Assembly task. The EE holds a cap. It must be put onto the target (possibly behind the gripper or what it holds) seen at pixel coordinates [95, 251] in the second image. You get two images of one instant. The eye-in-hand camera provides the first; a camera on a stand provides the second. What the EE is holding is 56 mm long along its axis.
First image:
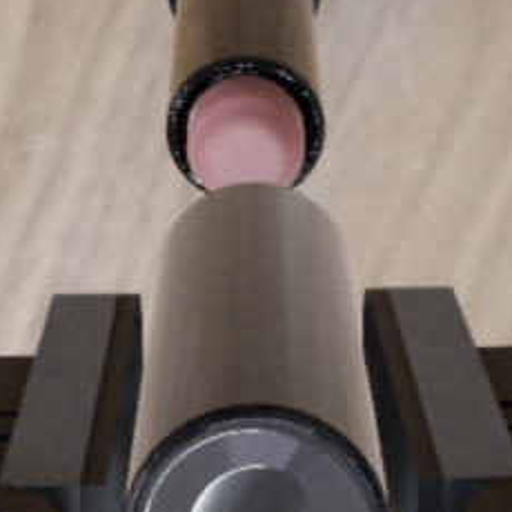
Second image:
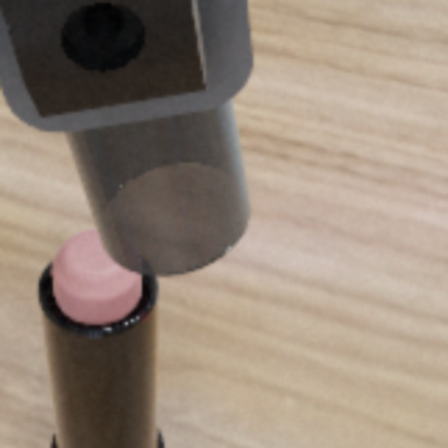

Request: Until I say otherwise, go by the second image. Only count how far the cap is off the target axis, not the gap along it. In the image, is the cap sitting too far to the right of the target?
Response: Yes

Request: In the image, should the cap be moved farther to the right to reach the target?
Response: No

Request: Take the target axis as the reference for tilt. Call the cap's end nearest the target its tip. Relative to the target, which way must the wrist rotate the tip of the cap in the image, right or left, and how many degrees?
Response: Left, 11 degrees
